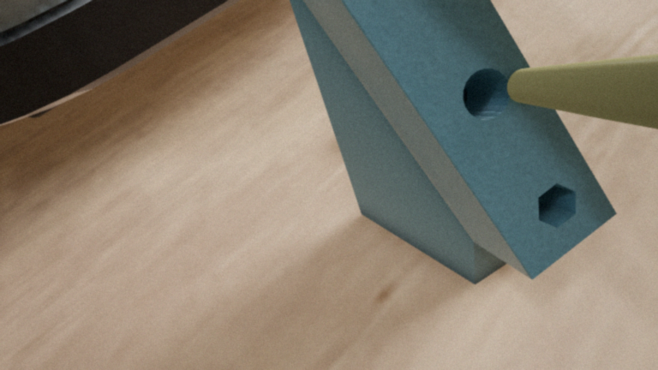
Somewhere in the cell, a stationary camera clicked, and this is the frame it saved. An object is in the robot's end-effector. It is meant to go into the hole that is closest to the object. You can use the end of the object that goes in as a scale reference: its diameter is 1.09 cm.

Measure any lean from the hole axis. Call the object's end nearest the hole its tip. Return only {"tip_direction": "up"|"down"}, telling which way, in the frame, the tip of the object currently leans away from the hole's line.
{"tip_direction": "up"}
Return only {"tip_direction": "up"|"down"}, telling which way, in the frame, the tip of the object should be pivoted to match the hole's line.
{"tip_direction": "down"}
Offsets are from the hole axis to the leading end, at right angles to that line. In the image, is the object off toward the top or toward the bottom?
Top
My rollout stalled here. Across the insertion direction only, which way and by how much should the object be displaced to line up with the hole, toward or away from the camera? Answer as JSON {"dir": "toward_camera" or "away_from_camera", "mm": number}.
{"dir": "toward_camera", "mm": 9.6}
